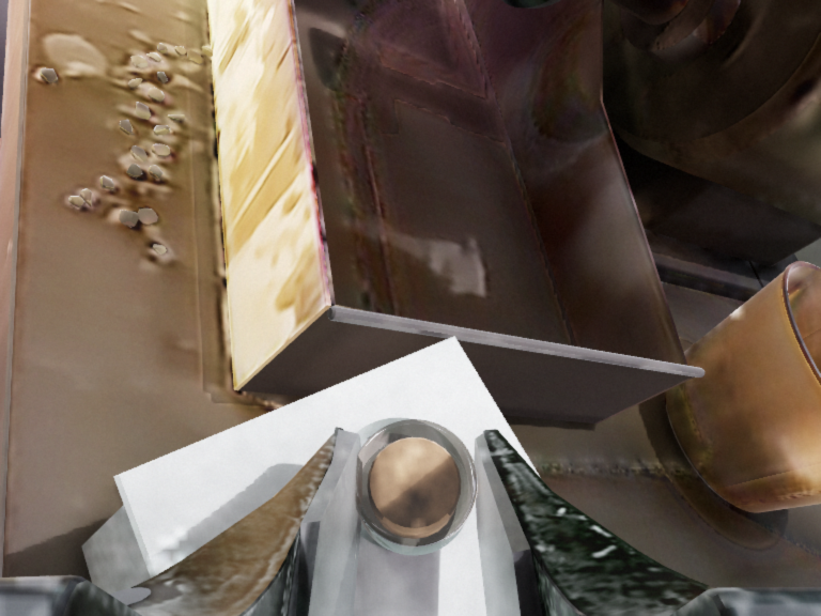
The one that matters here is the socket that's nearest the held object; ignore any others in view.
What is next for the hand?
Tilt the held object's back end 11° right and 6° toward the top of the picture, pivoting on its leading end. Shift the held object 4.0 mm toward the top of the picture. Then slide it straight in.
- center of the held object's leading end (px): [413, 495]
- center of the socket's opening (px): [402, 481]
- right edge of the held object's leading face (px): [471, 496]
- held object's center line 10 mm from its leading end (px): [414, 486]
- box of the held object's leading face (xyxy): [356, 438, 471, 555]
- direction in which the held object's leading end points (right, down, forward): [-0.01, 0.41, 0.91]
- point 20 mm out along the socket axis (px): [421, 451]
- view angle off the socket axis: 20°
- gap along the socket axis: 3.7 mm
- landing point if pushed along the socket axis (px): [410, 500]
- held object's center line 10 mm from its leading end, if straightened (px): [423, 481]
